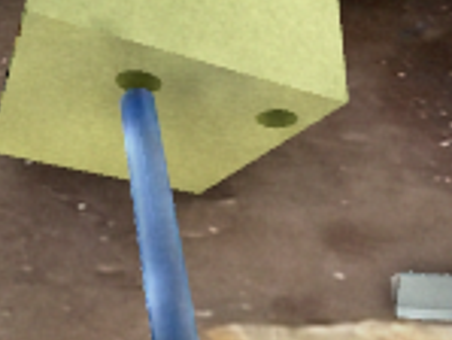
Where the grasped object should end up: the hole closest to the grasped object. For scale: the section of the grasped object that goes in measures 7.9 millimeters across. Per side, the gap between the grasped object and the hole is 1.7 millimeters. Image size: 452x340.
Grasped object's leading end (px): (136, 94)
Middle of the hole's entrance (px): (138, 82)
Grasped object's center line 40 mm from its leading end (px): (164, 273)
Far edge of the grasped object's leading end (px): (135, 104)
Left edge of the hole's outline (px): (114, 79)
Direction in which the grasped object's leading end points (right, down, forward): [-0.19, -0.79, 0.58]
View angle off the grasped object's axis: 56°
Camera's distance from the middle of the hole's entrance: 12.5 cm
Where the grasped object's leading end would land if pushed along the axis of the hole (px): (138, 77)
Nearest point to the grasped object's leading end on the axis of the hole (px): (136, 100)
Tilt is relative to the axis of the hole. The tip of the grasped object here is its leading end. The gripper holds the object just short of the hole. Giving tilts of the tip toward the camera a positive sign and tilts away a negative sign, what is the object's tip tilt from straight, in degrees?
-7°
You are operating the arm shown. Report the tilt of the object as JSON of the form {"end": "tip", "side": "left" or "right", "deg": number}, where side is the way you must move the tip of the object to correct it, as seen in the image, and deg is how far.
{"end": "tip", "side": "right", "deg": 14}
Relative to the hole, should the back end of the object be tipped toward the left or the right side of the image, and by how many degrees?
Toward the left side, 14 degrees
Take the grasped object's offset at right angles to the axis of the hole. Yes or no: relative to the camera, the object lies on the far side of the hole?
No
